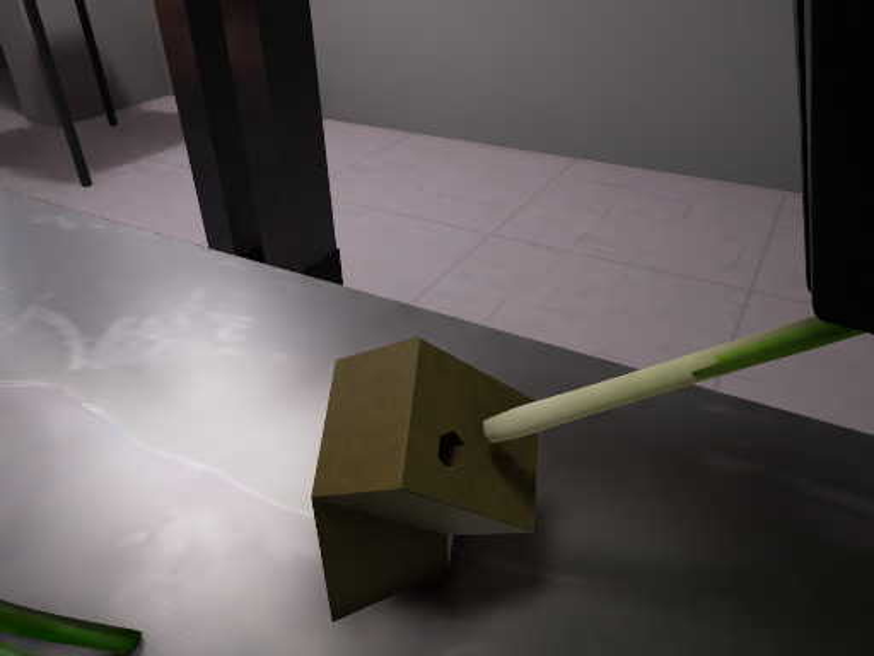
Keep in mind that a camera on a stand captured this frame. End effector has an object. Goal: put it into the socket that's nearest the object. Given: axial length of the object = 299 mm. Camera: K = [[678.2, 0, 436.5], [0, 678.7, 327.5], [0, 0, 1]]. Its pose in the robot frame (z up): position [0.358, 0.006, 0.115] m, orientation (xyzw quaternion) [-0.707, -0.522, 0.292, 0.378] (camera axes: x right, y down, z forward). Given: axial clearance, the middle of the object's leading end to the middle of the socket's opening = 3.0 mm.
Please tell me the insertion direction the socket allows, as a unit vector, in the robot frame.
[-0.61, -0.60, -0.51]
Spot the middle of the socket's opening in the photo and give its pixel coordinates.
(451, 450)
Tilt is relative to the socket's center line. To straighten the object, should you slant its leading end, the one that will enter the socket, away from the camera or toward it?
away
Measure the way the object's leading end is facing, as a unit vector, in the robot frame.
[-0.47, -0.69, -0.55]
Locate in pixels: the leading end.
(486, 432)
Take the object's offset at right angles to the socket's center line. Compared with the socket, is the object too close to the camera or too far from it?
Too far
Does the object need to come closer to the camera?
Yes.
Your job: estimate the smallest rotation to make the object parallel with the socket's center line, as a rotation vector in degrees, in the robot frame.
[2, 5, -8]
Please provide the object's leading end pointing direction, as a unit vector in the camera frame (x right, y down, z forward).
[-0.79, 0.33, 0.52]
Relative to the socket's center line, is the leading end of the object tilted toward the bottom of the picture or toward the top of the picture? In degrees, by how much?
Down, 7°
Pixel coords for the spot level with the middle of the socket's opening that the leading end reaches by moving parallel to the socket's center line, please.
(475, 433)
